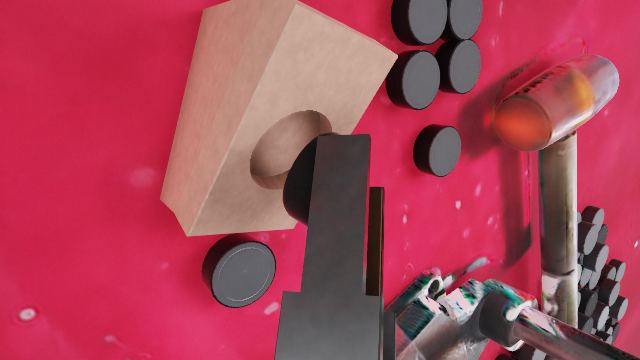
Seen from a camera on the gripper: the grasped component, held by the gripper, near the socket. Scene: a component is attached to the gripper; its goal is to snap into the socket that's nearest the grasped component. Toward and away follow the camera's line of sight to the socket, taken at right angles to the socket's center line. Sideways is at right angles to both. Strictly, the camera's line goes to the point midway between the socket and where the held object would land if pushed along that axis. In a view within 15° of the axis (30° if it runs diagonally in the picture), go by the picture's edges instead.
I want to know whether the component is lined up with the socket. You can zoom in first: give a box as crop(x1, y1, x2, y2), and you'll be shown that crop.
crop(210, 70, 410, 270)
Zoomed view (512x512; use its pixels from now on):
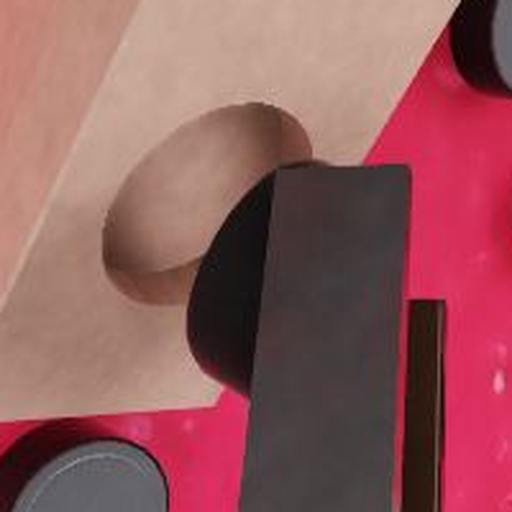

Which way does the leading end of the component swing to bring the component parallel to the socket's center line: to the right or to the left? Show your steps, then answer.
Leading end at (262, 265)
10 mm back along its center line: (319, 297)
If it were straight, that would be at (302, 310)
The difference has a component of 20.3 px to the right
At about 7.25 px/mm, that's 20.3 / 7.25 = 2.8 mm
Its rear end leans asin(2.8 / 10) = 16° that way, so its leading end points to the left
Answer: right
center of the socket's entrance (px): (212, 210)
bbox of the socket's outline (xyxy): [101, 103, 313, 306]
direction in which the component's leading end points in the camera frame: [-0.79, -0.45, 0.42]
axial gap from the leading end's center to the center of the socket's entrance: 13.8 mm
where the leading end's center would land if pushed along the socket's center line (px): (212, 209)
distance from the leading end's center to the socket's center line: 0.2 mm
